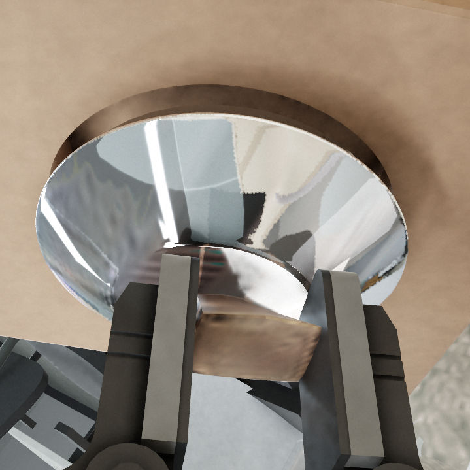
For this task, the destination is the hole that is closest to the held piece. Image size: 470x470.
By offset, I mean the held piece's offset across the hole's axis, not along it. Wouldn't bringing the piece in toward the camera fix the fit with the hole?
No

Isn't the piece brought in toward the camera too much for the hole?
Yes

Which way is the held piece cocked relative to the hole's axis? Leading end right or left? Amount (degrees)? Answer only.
0 degrees

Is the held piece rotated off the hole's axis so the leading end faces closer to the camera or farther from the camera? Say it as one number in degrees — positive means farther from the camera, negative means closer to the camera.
1
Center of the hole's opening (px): [219, 218]
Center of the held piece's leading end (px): [222, 229]
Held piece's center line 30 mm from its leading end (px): [210, 344]
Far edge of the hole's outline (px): [211, 311]
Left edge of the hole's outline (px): [49, 201]
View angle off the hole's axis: 50 degrees
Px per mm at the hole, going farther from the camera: 2.7
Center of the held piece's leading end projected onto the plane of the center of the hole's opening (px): [225, 194]
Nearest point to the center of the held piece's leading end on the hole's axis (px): [216, 252]
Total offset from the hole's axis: 8.7 mm
